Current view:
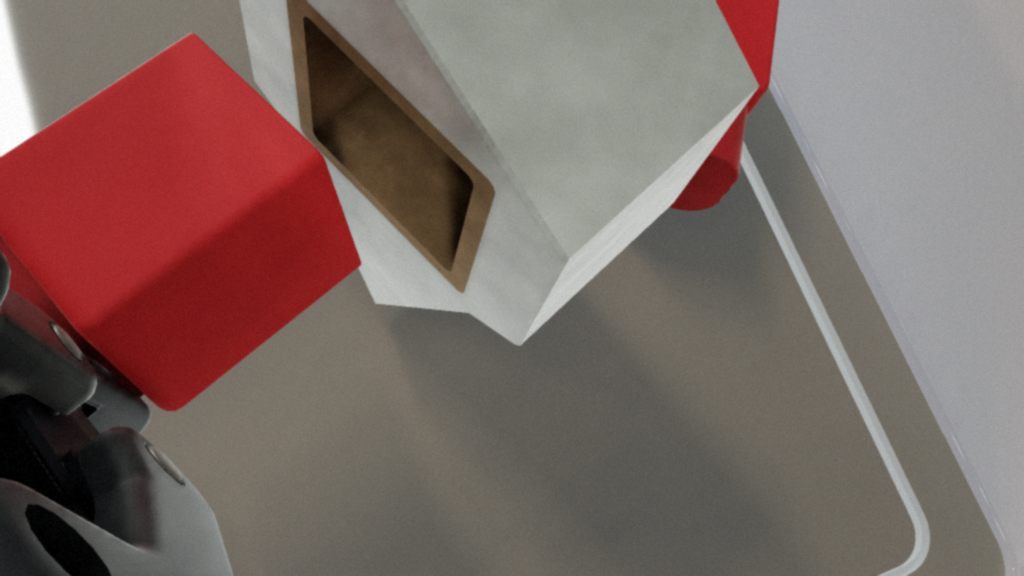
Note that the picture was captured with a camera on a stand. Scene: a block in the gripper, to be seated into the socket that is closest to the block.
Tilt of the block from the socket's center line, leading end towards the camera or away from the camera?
Towards
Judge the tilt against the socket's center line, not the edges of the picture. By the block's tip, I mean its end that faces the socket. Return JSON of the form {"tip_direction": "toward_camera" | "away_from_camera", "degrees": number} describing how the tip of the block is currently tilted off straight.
{"tip_direction": "toward_camera", "degrees": 3}
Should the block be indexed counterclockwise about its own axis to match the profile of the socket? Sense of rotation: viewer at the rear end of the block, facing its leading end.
No
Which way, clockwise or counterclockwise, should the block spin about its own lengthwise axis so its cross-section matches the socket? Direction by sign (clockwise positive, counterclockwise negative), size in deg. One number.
12
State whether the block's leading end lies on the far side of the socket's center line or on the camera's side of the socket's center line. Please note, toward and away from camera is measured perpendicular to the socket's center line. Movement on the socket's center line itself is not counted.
Far side
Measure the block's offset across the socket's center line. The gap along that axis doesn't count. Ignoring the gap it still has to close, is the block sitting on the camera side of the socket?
No
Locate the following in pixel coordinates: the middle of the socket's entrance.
(383, 155)
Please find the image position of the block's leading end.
(282, 154)
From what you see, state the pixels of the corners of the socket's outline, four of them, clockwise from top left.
(302, 12), (474, 181), (450, 274), (313, 135)
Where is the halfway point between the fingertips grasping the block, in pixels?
(24, 376)
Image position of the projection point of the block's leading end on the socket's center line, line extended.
(325, 200)
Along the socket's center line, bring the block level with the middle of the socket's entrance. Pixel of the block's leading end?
(341, 111)
